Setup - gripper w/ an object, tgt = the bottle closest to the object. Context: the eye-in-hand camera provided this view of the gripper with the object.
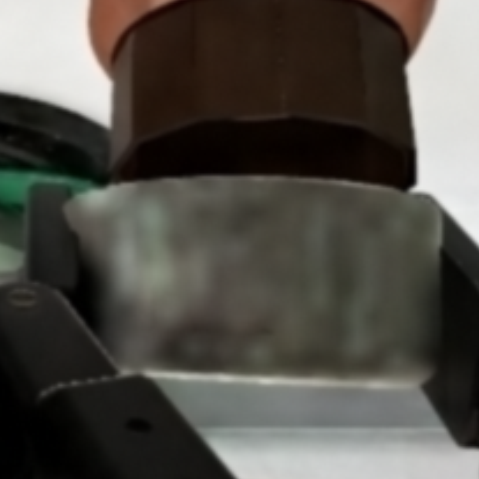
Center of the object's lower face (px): (242, 212)
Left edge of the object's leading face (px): (64, 211)
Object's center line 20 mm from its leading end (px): (246, 349)
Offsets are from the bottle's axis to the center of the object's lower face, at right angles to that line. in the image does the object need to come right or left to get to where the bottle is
right
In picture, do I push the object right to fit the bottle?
Yes
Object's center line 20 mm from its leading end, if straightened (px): (247, 345)
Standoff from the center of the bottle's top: 9 mm
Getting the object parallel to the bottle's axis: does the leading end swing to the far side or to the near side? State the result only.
Far side
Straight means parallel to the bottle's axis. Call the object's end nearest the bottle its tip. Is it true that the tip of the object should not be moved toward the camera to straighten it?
Yes
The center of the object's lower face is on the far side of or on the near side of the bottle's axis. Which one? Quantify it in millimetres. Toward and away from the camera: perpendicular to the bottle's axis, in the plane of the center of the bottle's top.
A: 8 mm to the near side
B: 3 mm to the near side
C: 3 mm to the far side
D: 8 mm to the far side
A
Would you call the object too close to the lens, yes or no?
Yes
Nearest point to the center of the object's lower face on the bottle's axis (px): (262, 231)
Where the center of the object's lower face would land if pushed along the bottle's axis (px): (241, 158)
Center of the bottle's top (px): (260, 178)
